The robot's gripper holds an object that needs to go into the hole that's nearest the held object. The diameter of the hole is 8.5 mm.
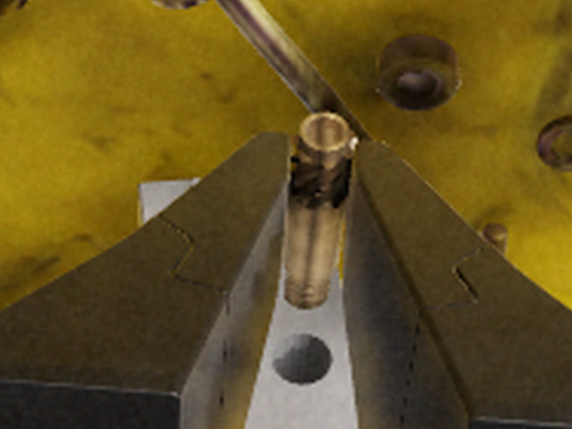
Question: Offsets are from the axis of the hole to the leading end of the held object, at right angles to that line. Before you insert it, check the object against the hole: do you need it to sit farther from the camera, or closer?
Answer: Closer
